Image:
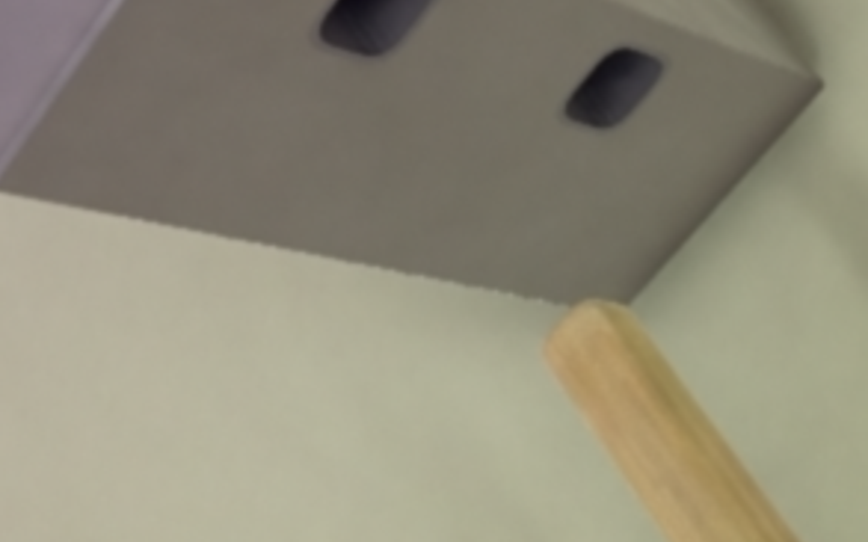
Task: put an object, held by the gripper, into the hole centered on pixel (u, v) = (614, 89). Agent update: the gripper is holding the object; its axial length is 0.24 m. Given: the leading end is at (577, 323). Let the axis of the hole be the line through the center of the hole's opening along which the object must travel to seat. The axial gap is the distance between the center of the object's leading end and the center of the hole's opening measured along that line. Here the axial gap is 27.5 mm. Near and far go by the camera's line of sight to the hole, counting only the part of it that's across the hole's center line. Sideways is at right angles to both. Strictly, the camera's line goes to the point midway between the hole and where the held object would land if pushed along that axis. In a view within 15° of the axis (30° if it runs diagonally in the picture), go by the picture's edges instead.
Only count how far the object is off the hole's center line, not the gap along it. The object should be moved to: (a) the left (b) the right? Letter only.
b
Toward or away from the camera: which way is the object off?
Toward the camera
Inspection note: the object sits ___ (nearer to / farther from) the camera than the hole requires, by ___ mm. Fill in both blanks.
Nearer to, 16 mm
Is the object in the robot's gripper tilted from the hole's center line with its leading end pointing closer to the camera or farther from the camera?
Closer
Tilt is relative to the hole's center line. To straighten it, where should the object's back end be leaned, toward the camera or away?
It should be leaned toward the camera.
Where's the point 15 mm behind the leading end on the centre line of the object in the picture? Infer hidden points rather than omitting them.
(674, 458)
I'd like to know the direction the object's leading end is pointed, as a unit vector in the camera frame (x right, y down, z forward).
[-0.51, -0.73, 0.45]
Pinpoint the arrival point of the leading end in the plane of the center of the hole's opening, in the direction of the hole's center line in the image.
(425, 104)
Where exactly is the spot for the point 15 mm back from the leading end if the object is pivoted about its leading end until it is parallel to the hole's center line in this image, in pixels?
(671, 457)
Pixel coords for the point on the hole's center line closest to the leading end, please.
(769, 291)
